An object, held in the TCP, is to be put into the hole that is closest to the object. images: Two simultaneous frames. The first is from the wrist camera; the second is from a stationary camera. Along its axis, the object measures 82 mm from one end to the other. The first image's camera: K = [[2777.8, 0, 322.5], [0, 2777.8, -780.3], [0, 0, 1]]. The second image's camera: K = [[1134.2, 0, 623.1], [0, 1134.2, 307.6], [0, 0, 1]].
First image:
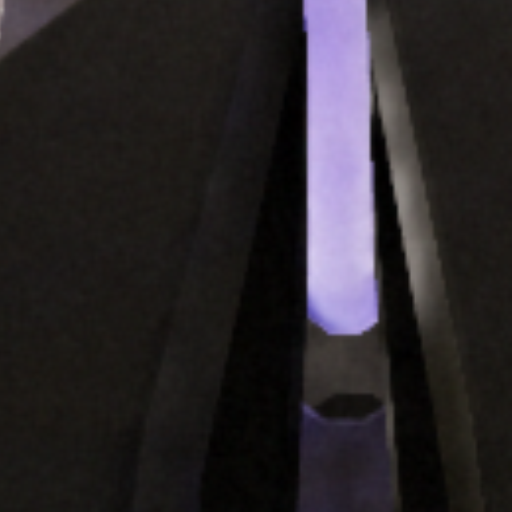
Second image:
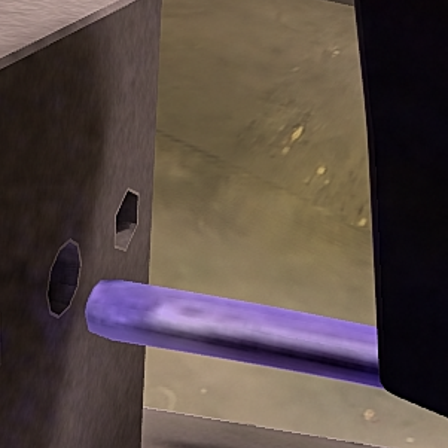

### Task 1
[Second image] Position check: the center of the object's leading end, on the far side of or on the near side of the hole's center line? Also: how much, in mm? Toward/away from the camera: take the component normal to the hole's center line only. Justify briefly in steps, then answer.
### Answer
The second image: leading end at (90, 305), hole at (64, 278)
The first image: leading end at (346, 298), hole at (345, 360)
Let g be the gap along the axis, d the offset away from the second image's camera, and s the offset downward in the second image
s ≈ 2.3 mm
In the second image it looks 3.2 mm out along the axis: 0.94 g + 0.35 d = 3.2
In the first image it looks 0.3 mm across the axis (right is positive): -0.81 d + 0.59 s = 0.3
Solving: g = 2.9 mm, d = 1.3 mm
Answer: Far side, 1.3 mm
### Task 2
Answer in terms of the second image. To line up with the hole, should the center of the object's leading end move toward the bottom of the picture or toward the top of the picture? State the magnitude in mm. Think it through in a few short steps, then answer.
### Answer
Leading end at (90, 305), hole at (64, 278)
Gap along the axis ≈ 2.9 mm
Pushed straight in, it lands at (64, 300)
Its miss has a component of 21.0 px toward the bottom of the picture
Scale that way ≈ 9.01 px/mm
Offset = 21.0 / 9.01 = 2.3 mm
Answer: Up, 2.3 mm
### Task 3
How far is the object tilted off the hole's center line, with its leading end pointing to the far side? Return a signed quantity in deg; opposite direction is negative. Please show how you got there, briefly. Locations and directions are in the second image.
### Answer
If it were straight, the object would be seen about 71° from end-on
It's seen about 71° from end-on
Its back end leans 71 - 71 = 0°
Answer: 0
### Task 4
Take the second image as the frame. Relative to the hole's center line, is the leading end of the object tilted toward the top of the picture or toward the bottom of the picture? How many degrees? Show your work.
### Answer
Leading end at (90, 305)
30 mm back along its center line: (356, 359)
If it were straight, that would be at (357, 357)
The difference has a component of 2.0 px toward the bottom of the picture
At about 8.76 px/mm, that's 2.0 / 8.76 = 0.2 mm
Its back end leans asin(0.2 / 30) = 0° that way
Answer: 0°
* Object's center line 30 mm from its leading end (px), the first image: (332, 23)
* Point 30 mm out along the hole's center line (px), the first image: (326, 92)
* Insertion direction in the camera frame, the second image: [-0.98, -0.20, -0.10]
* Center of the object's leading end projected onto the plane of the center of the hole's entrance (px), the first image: (347, 322)
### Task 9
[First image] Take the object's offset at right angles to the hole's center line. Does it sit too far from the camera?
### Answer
Yes.
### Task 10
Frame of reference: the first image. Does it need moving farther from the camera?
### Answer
No.
